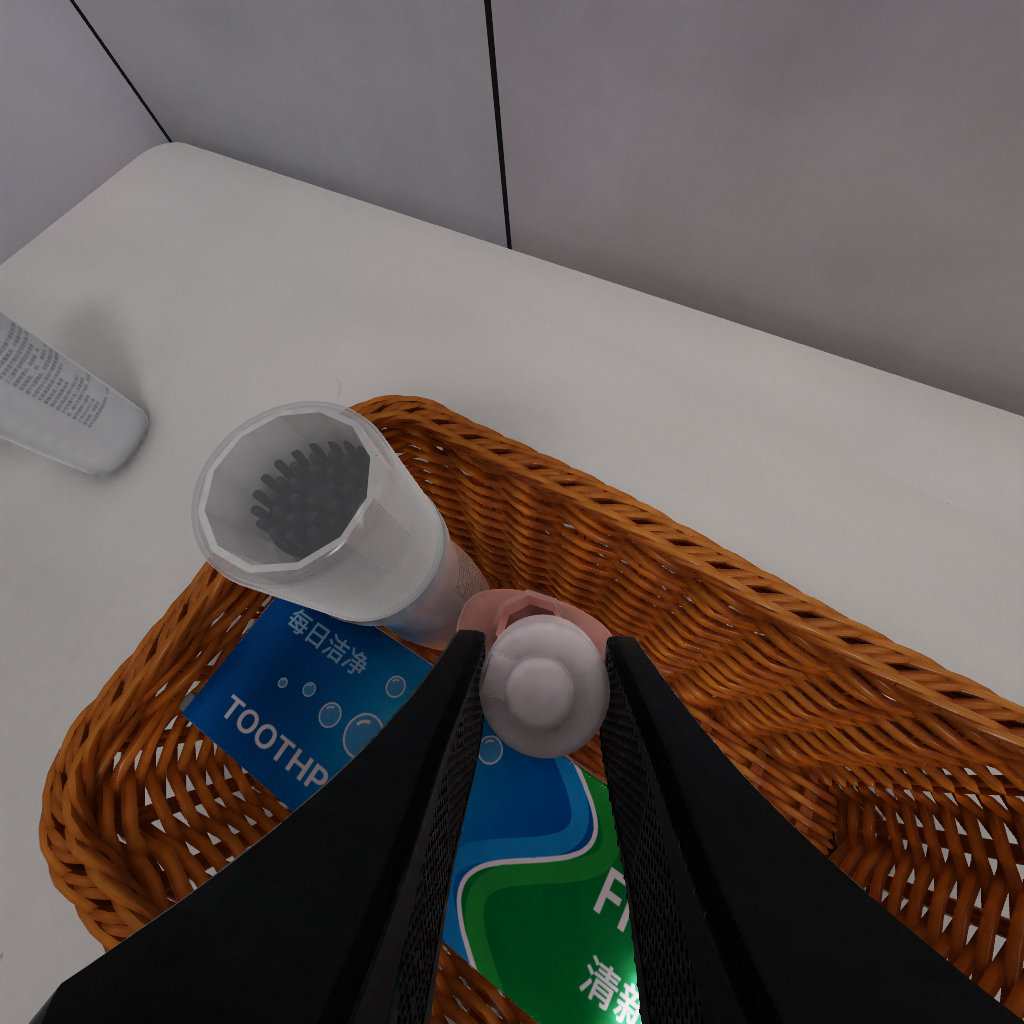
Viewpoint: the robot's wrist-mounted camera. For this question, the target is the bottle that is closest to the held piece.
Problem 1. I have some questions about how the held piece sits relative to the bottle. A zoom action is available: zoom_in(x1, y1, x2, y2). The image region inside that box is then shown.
zoom_in(330, 510, 630, 810)
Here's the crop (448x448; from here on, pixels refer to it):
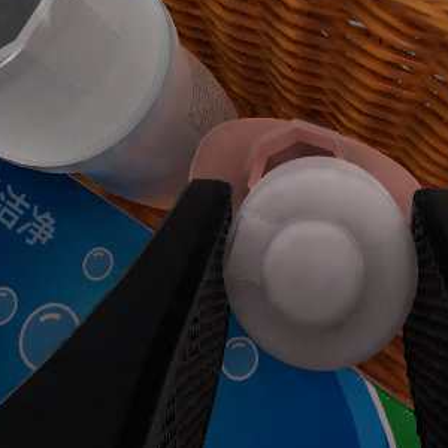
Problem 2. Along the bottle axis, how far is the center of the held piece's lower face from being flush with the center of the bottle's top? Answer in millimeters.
Can't tell exactly from nearly end-on: roughly 0 to 10 mm. A look from the side would settle it.
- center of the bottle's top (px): [300, 180]
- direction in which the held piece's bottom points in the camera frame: [0.07, 0.13, 0.99]
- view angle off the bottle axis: 7 deg
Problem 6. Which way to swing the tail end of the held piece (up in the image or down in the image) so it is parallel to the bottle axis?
up
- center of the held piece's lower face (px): [319, 241]
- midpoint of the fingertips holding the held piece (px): [318, 232]
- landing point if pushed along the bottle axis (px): [319, 242]
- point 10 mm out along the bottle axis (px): [297, 173]
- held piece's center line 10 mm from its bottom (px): [319, 259]
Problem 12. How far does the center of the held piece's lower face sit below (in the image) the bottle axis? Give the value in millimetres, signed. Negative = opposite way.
+9
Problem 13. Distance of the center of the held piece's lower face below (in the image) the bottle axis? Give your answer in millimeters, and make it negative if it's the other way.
+9
